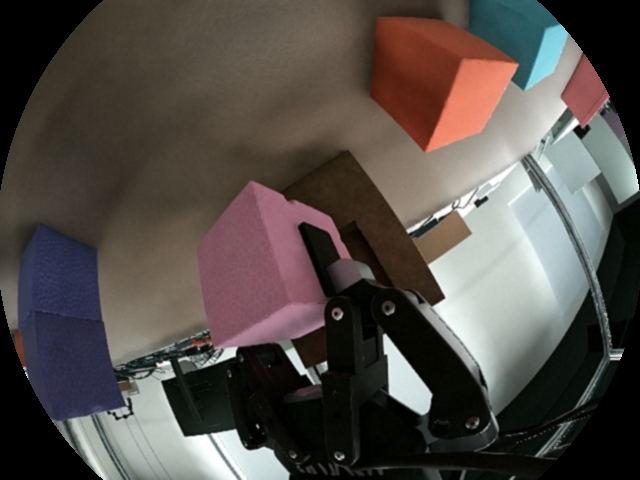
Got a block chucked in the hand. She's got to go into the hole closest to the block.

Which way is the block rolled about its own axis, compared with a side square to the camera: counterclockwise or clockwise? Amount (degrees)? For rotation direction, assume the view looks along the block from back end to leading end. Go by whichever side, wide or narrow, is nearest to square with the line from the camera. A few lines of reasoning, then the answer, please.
Across its leading end, its midline runs from (298, 241) to (331, 322)
Square to the camera, that would run from (317, 233) to (311, 324)
So it's rolled about 32° counterclockwise
=> counterclockwise, 32°

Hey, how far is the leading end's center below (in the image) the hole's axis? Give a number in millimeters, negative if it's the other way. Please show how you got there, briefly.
Leading end at (314, 279), hole at (339, 276)
Gap along the axis ≈ 20.6 mm
Pushed straight in, it lands at (323, 280)
Its miss has a component of 4.1 px toward the bottom of the picture
Scale that way ≈ 1.38 px/mm
Offset = 4.1 / 1.38 = 3.0 mm
=> +3.0

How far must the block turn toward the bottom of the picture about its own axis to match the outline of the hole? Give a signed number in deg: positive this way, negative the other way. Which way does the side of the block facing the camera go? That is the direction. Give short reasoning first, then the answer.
Across its leading end, its midline runs from (298, 241) to (331, 322)
Matched to the hole, that would run from (298, 241) to (332, 321)
So it's rolled about 1° toward the bottom of the picture
=> -1
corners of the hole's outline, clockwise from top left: (287, 260), (355, 219), (397, 292), (322, 331)
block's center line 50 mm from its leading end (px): (250, 273)
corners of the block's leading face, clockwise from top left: (272, 263), (330, 215), (373, 300), (298, 337)
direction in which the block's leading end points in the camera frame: [0.58, 0.18, 0.79]
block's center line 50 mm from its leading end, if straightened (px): (277, 274)
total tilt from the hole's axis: 19°
